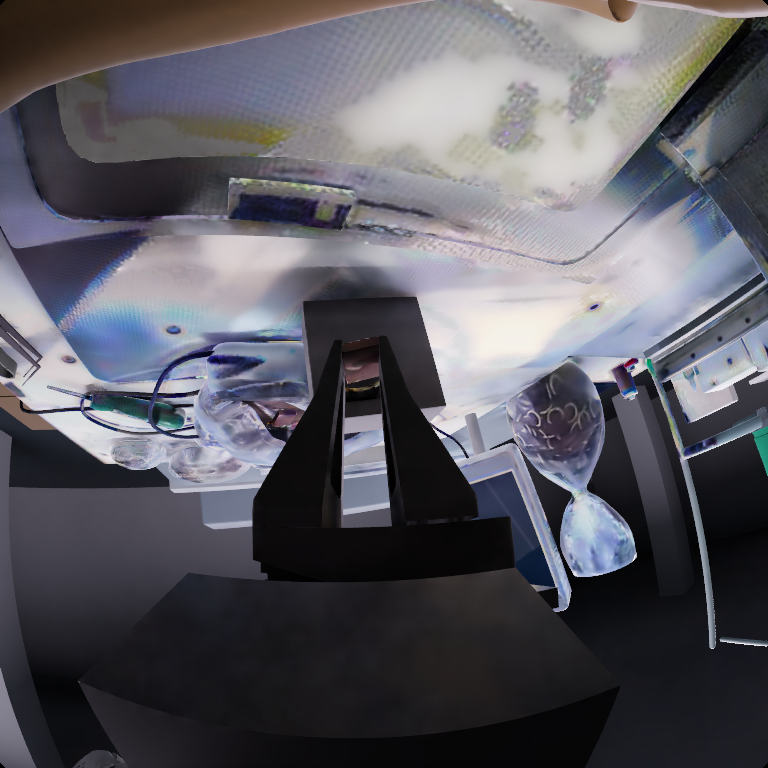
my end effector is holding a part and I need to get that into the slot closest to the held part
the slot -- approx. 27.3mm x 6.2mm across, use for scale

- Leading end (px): (364, 390)
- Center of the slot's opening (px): (355, 395)
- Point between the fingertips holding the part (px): (360, 345)
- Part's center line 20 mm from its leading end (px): (362, 373)
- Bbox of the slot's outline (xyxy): [328, 387, 381, 403]
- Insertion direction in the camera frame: [-0.21, 0.40, 0.89]
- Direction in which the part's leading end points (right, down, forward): [-0.02, 0.39, 0.92]
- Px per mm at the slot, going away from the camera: 1.8
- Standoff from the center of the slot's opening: 0.7 mm
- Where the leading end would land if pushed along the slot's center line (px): (364, 390)

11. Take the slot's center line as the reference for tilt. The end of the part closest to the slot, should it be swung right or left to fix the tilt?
It should be swung left.

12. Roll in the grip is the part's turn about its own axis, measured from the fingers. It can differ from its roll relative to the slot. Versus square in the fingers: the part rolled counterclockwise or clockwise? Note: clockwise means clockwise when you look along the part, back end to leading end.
Counterclockwise

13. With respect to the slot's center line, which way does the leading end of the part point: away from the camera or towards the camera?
Away

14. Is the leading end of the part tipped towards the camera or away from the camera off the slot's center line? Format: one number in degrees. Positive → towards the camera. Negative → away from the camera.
-4

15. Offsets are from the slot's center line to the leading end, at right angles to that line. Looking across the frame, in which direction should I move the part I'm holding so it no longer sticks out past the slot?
To the left.

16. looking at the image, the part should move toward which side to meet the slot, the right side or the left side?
the left side

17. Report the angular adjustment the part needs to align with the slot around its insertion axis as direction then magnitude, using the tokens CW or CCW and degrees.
CW 4

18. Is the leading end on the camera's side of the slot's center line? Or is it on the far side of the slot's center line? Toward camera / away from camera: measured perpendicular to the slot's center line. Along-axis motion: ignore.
Far side
